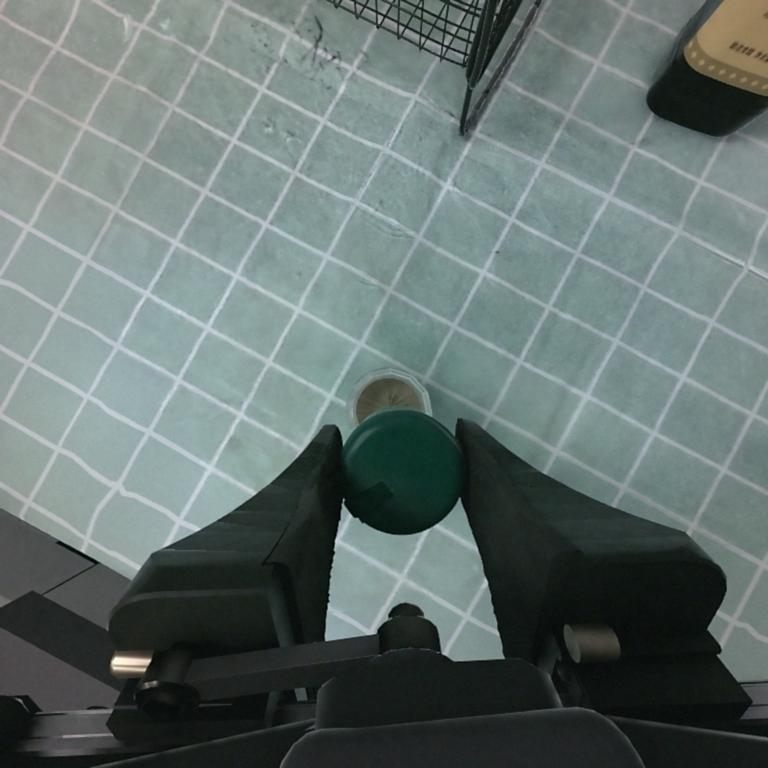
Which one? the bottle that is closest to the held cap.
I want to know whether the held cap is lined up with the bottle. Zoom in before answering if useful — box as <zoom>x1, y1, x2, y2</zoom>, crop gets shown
<zoom>260, 360, 520, 620</zoom>
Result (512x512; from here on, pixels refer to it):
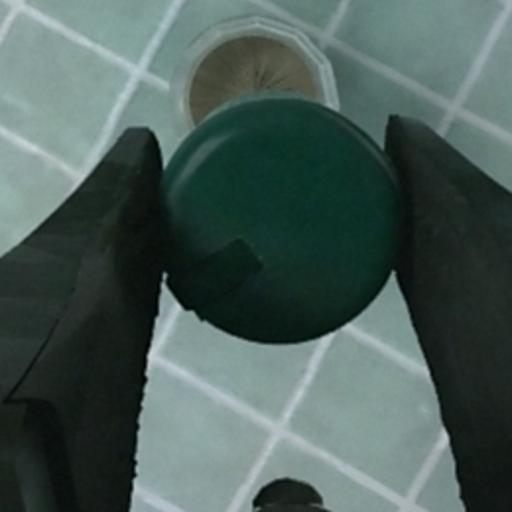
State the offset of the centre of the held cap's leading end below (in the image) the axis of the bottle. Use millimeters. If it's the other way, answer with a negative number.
14
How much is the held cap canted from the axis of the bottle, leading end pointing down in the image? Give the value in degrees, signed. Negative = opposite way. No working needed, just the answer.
-8
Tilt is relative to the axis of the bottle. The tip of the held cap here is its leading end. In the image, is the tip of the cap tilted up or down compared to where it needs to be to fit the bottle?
up
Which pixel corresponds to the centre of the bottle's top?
[252, 101]
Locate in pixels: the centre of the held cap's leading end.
[272, 182]
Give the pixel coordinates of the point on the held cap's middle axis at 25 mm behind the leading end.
[275, 237]
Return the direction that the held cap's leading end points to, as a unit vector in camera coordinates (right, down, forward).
[0.02, -0.11, 0.99]
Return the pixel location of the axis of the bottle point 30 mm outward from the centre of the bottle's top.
[248, 112]
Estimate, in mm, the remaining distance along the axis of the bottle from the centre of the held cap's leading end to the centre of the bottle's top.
Hard to tell when looking along the axis: about 0 to 11 mm. A look from the side would help.
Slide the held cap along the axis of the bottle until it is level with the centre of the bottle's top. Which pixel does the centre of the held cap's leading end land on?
[272, 179]
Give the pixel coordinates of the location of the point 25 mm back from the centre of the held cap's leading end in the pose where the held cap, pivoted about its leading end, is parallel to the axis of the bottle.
[275, 212]
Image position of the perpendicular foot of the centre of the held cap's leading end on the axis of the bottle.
[252, 102]
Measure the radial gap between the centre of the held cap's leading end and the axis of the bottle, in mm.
15 mm
